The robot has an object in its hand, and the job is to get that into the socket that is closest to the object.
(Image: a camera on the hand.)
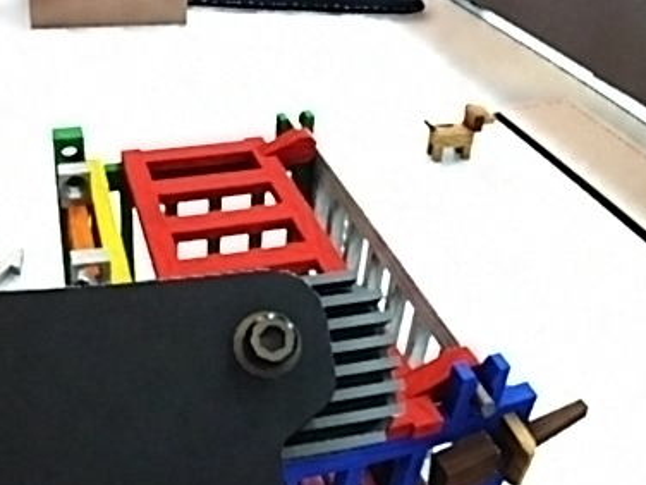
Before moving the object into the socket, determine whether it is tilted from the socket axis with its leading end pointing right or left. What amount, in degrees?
Hard to tell from this view: somewhere between 14° left and 17° right. I'd look again from closer, or from another side.
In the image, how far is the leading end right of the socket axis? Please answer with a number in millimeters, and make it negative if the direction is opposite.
-3.5
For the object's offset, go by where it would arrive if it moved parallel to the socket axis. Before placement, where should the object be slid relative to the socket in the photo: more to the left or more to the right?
It should be slid more to the right.
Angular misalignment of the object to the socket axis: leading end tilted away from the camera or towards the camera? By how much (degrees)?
Unclear from this view: somewhere between 18° towards and 12° away. A closer look or another angle would help.
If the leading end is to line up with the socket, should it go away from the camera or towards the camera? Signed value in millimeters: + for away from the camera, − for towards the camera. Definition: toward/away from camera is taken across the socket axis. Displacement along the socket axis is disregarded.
5.0
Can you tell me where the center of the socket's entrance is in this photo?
(92, 277)
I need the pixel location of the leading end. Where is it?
(81, 274)
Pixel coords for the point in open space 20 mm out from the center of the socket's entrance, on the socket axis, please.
(99, 312)
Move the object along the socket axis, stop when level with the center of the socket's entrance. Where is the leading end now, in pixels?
(80, 268)
